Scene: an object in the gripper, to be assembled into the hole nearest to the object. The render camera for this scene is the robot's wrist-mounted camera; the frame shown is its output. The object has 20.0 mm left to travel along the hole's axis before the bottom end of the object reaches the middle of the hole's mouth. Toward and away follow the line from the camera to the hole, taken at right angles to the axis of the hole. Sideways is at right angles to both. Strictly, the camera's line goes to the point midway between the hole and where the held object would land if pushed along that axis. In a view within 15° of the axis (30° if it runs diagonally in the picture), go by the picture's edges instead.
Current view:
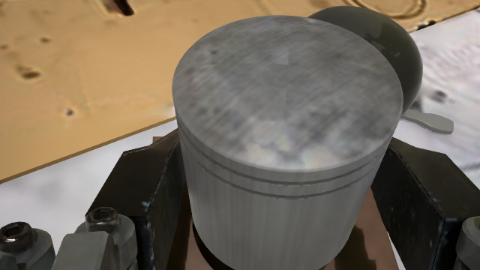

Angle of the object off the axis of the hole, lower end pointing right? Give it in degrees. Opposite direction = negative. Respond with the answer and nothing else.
9
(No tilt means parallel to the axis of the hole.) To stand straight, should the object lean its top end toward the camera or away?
toward
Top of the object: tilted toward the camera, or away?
Away
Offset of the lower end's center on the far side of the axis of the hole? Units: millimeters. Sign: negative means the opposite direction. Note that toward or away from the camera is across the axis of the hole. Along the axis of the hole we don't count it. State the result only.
-2.9
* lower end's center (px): (272, 200)
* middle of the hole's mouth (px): (265, 218)
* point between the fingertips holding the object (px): (274, 130)
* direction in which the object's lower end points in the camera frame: [0.00, 0.66, 0.75]
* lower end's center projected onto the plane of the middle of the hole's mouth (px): (261, 224)
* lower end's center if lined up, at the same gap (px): (275, 193)
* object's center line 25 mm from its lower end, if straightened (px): (289, 161)
